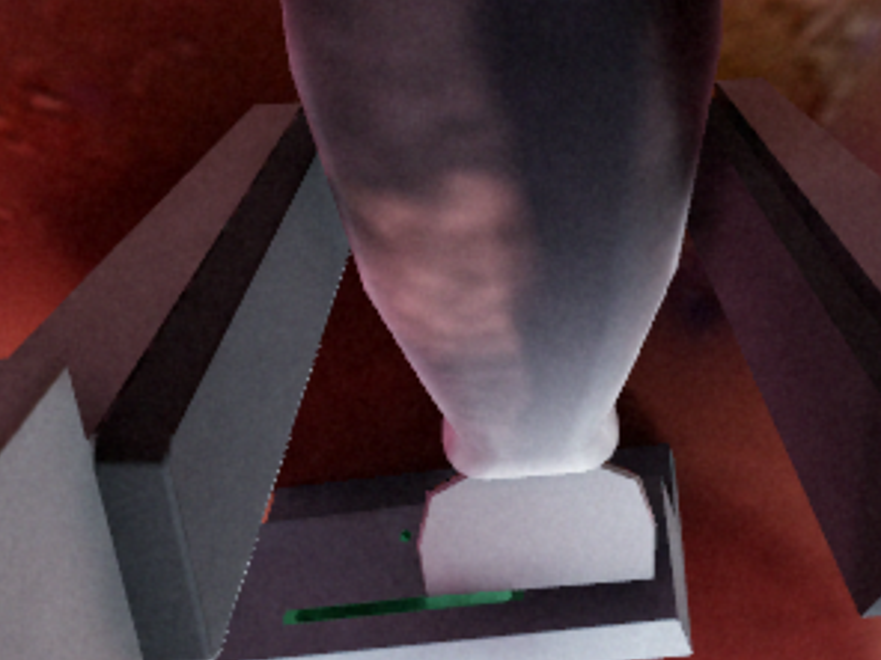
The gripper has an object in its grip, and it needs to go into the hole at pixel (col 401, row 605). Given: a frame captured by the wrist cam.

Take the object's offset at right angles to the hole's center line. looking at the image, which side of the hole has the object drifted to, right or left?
right
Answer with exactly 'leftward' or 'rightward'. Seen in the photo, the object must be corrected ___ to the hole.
leftward
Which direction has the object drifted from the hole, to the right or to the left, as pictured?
It has drifted to the right.
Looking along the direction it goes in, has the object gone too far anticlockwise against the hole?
Yes
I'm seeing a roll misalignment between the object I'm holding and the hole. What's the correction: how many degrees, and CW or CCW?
2° CW
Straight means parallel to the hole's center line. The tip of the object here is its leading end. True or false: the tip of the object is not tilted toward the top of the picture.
False
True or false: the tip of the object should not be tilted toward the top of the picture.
True
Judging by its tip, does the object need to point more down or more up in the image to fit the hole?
down
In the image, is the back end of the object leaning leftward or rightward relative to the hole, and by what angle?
Rightward, 12°
